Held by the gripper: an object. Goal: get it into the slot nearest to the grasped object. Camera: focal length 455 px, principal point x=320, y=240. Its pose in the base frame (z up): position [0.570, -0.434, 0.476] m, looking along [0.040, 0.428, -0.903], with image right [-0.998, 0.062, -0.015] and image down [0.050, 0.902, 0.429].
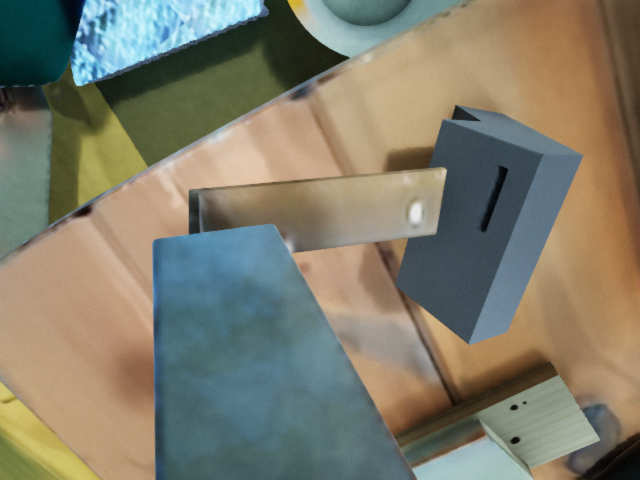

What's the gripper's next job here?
Tilt the object's tail end 20° closer to the camera, pivoting on its leading end. Shift the object 0.5 mm down in the image and 0.6 mm farther from the camera. Then push it straight in.

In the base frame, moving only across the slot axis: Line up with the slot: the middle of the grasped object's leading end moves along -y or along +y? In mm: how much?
+y, 0.7 mm

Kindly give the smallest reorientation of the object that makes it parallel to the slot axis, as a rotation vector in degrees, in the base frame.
[1, -19, -8]

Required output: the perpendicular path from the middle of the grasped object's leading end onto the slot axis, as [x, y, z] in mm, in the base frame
[0.3, 0.7, -0.2]

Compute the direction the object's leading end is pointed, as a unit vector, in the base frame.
[-0.96, 0.07, -0.26]

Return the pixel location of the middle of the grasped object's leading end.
x=440, y=201

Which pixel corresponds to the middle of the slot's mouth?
x=491, y=199

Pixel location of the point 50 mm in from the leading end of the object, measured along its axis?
x=250, y=218

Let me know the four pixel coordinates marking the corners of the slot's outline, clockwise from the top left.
x=497, y=164, x=508, y=168, x=485, y=233, x=475, y=228

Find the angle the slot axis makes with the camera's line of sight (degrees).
36°

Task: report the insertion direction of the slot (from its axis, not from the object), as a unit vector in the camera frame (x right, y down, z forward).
[0.83, -0.10, 0.55]

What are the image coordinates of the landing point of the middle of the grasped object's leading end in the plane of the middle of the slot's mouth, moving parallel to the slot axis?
x=492, y=197

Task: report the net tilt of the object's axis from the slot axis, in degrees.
20°
